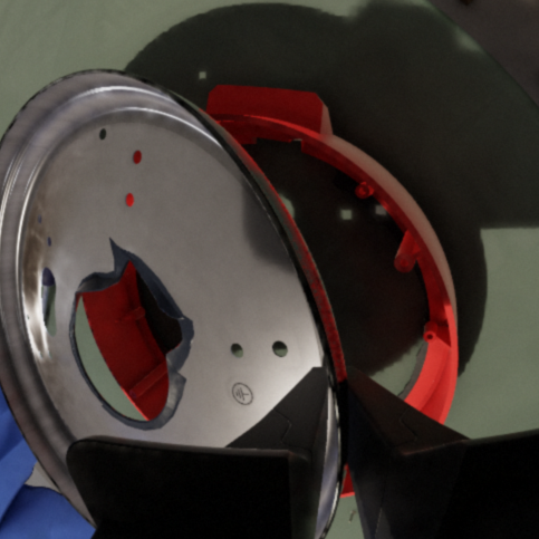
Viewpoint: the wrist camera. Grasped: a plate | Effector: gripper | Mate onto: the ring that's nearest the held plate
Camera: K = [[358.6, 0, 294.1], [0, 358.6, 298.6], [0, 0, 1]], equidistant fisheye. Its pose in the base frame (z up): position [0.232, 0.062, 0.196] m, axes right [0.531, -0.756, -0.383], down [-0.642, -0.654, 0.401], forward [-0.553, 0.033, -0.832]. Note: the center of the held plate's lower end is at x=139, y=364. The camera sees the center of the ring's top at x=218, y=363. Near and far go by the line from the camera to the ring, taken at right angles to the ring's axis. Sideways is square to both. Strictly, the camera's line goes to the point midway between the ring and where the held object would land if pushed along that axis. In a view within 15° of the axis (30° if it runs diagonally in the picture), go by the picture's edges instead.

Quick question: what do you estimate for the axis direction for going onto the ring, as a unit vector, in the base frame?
[0.00, 0.00, -1.00]
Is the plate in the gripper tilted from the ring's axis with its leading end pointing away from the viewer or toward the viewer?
Away
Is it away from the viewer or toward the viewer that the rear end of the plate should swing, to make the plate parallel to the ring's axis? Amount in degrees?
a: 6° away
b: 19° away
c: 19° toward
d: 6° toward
a
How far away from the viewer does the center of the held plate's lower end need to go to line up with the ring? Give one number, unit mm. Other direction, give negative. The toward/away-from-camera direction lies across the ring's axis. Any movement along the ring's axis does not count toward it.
-5.3
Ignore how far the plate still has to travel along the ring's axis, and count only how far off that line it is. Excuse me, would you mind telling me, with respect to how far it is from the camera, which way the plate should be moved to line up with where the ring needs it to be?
Nearer the camera
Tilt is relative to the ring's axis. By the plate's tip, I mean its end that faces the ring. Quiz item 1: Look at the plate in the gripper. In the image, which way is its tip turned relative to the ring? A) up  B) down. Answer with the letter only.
B
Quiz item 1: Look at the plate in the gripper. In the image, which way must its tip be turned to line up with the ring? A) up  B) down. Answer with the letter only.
A
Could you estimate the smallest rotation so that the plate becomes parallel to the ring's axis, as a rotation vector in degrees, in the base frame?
[8, -8, 0]
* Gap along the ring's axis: 33.3 mm
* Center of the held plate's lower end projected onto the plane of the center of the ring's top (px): x=182, y=331
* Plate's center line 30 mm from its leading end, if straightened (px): x=93, y=401
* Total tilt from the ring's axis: 11°
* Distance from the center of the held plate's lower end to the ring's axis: 25.4 mm
